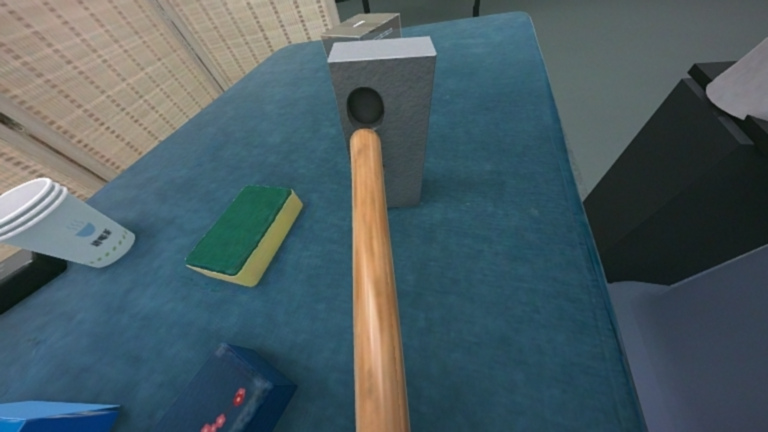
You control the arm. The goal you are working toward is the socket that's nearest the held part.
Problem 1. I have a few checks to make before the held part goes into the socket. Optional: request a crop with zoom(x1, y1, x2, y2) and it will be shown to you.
zoom(260, 50, 490, 280)
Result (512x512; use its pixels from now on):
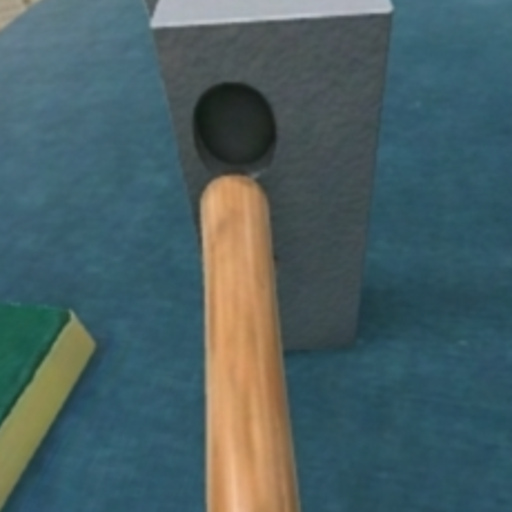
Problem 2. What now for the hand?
Tilt the held part's rear end 5.1 deg left and 6.2 deg closer to the camera, pivoting on its leading end. Move the held part 10.9 mm closer to the camera. Then guide it straight in.
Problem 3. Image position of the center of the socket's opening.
x=234, y=135
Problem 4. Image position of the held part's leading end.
x=234, y=207
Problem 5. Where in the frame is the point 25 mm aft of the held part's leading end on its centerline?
x=238, y=268
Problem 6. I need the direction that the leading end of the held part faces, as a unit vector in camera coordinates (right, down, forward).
[-0.09, -0.86, 0.50]
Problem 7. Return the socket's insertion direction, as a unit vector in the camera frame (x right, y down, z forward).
[-0.01, -0.80, 0.60]
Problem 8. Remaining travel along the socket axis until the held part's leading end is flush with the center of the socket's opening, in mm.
22.4 mm
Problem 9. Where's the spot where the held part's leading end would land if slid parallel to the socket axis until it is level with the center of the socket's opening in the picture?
x=237, y=167
